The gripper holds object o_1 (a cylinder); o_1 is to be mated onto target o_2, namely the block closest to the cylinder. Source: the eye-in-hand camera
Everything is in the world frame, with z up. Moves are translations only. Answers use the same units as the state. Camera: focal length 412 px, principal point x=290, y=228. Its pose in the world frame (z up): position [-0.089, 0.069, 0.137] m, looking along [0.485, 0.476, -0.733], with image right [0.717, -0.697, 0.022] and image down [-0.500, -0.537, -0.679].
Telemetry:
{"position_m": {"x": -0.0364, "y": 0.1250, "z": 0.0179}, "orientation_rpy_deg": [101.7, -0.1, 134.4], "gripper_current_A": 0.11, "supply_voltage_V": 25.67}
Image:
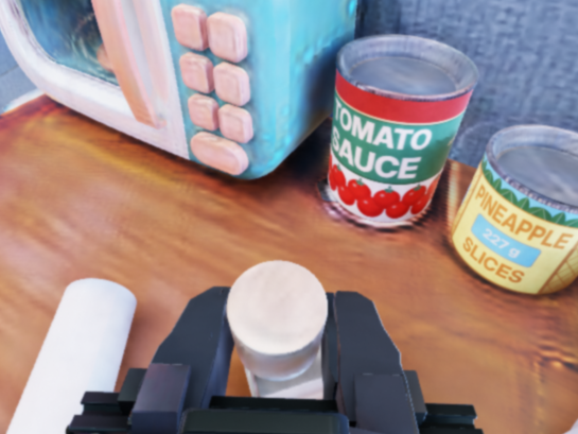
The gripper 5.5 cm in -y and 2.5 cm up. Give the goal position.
{"x": -0.0364, "y": 0.0700, "z": 0.0429}
